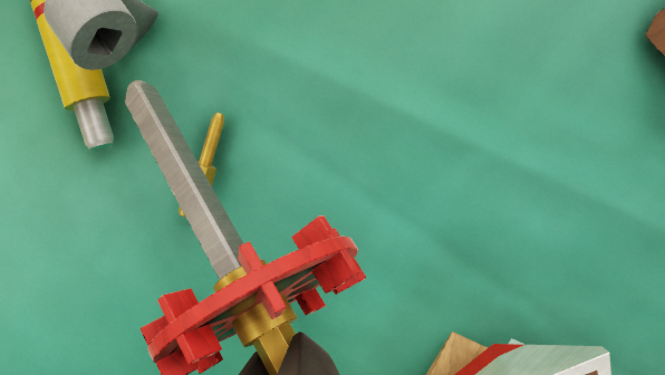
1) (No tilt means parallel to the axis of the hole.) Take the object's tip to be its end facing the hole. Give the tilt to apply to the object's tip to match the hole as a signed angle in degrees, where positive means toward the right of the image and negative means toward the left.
-5°
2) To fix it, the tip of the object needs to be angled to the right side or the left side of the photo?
It needs to be angled to the left side.
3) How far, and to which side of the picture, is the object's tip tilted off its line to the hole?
5° to the right
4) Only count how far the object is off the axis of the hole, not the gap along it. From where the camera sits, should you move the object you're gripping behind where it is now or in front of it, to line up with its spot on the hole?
Behind
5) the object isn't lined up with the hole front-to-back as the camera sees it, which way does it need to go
back, away from the camera
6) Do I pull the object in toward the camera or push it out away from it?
Push it out away from the camera, 1.8 mm.
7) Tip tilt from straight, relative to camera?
4° away from the camera.
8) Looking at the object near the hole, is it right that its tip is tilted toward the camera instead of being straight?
No
